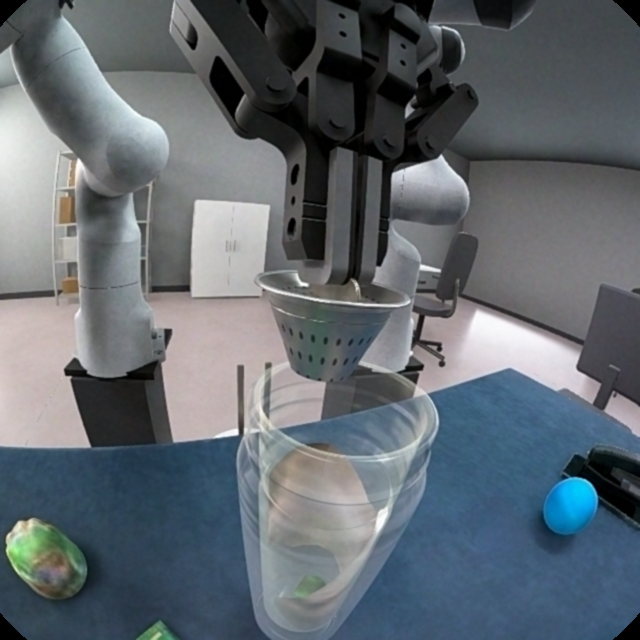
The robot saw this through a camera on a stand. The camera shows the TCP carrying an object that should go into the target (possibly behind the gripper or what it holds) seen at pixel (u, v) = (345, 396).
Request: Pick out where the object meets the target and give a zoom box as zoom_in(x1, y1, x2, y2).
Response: zoom_in(120, 210, 480, 570)
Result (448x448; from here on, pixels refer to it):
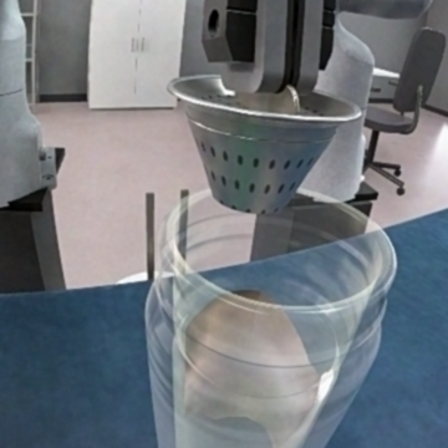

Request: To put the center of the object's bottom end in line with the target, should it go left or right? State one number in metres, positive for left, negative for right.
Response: -0.009

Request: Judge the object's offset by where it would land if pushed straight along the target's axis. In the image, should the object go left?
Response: No

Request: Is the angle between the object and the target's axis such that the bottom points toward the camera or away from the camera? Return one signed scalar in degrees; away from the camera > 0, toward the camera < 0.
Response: -1

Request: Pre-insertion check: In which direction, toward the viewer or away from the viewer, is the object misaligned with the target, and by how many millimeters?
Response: Away from the viewer, 13 mm

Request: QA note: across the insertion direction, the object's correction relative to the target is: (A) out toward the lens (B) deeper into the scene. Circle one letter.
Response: A

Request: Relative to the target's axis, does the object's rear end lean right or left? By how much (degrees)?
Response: Right, 1°
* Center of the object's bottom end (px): (250, 195)
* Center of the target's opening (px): (281, 231)
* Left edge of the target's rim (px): (177, 214)
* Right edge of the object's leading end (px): (290, 201)
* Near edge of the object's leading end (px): (245, 214)
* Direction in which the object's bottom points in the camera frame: [-0.13, 0.95, 0.28]
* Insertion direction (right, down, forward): [-0.12, 0.95, 0.30]
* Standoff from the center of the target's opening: 0.002 m
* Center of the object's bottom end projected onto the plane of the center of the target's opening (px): (249, 201)
